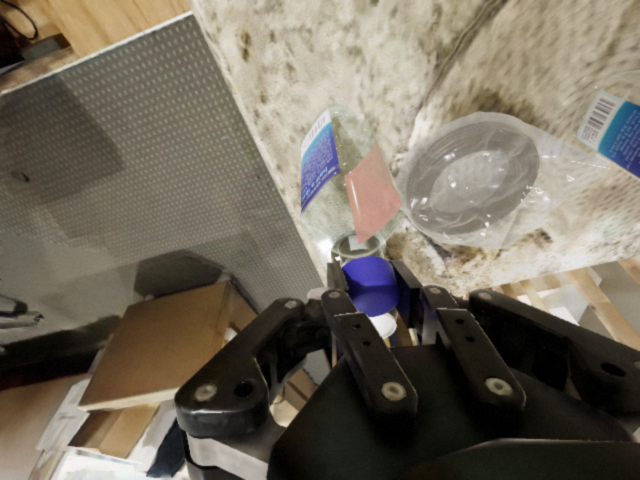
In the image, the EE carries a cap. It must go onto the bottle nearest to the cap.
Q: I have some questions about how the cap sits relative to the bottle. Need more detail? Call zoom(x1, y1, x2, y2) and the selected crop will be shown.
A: zoom(320, 230, 420, 330)
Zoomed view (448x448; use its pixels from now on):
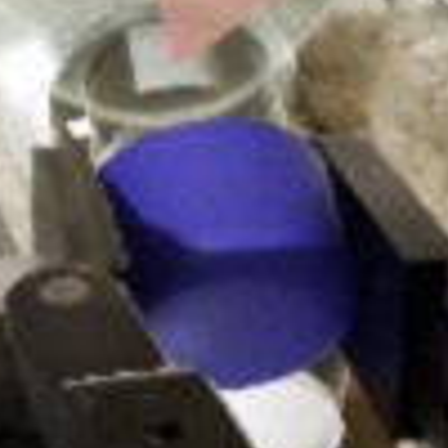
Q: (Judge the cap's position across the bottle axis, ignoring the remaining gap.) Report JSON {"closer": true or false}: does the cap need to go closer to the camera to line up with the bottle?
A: {"closer": true}
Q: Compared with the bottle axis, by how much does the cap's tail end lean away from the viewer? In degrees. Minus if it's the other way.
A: 1
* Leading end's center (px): [203, 200]
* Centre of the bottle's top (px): [195, 170]
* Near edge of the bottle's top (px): [181, 101]
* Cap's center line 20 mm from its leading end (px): [232, 335]
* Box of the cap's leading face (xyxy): [79, 115, 327, 274]
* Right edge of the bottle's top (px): [297, 150]
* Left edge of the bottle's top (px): [96, 189]
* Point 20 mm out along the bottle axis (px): [222, 300]
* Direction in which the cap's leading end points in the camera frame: [-0.06, -0.69, 0.72]
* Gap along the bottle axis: 3.3 mm
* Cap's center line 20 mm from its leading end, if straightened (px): [231, 333]
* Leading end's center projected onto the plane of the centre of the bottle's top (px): [199, 180]
